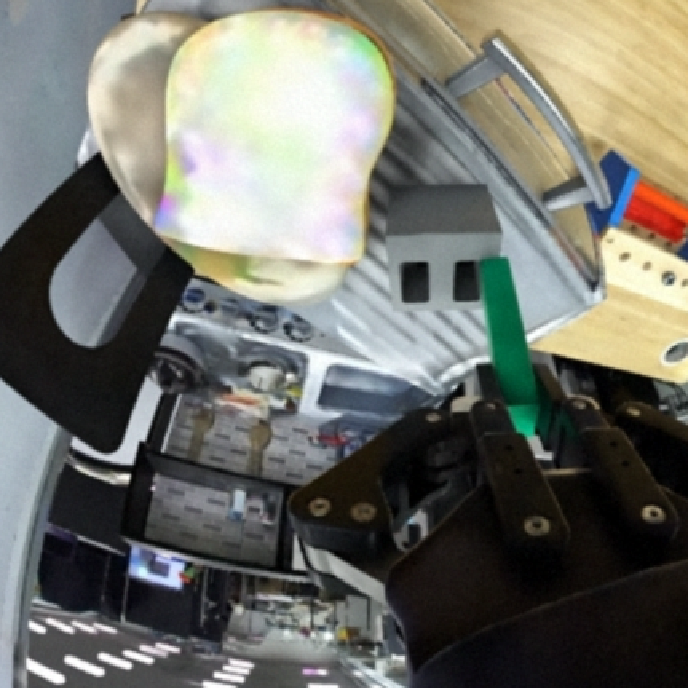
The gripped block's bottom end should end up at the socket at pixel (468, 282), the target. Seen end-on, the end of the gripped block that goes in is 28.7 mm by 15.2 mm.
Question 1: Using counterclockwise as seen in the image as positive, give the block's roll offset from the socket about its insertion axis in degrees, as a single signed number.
6.8
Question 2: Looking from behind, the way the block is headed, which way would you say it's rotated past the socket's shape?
Counterclockwise.
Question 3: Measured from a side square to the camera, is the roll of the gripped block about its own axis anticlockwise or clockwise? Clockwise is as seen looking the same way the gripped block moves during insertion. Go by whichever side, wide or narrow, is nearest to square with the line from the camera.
clockwise
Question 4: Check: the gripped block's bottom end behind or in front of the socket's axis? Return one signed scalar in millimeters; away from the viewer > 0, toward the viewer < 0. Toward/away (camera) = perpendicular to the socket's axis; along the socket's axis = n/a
-0.1
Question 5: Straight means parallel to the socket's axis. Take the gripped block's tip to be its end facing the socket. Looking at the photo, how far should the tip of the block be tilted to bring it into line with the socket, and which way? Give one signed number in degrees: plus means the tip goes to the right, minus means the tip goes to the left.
-2.1°
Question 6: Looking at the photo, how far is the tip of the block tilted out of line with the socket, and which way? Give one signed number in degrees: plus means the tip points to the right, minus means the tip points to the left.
2.1°
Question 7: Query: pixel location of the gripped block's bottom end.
(494, 277)
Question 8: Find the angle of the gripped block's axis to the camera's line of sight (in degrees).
41.1
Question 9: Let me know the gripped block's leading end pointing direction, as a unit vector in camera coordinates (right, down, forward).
[-0.02, -0.76, 0.65]
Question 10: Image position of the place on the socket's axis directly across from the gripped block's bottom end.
(468, 283)
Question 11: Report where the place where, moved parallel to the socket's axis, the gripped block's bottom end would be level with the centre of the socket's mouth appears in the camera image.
(494, 276)
